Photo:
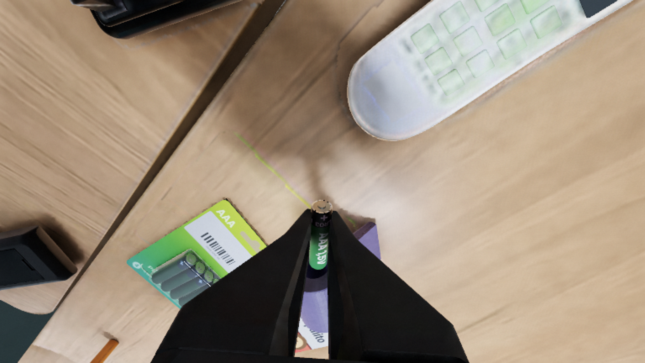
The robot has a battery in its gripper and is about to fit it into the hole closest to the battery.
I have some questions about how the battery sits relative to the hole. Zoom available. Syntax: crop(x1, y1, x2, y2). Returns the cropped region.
crop(270, 220, 370, 320)
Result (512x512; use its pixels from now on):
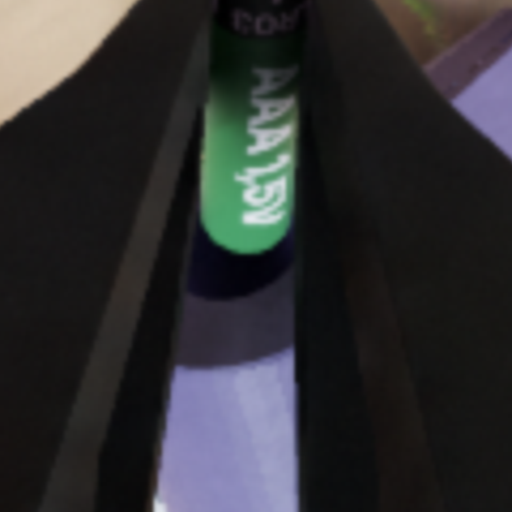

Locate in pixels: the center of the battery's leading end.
[246, 215]

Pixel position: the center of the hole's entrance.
[234, 245]

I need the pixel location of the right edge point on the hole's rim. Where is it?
[299, 224]

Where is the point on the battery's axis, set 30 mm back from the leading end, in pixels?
[258, 30]

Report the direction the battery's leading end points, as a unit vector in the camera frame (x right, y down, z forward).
[-0.05, 0.81, 0.59]

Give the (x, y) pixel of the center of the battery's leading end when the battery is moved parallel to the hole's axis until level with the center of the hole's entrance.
[256, 252]

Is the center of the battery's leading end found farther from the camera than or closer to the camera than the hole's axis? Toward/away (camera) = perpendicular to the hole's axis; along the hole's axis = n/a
Closer

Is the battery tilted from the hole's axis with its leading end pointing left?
Yes

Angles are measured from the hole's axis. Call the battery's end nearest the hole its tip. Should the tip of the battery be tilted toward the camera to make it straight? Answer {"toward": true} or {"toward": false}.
{"toward": true}

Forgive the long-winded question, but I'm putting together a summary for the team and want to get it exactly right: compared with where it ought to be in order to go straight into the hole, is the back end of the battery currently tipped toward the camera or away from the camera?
Toward
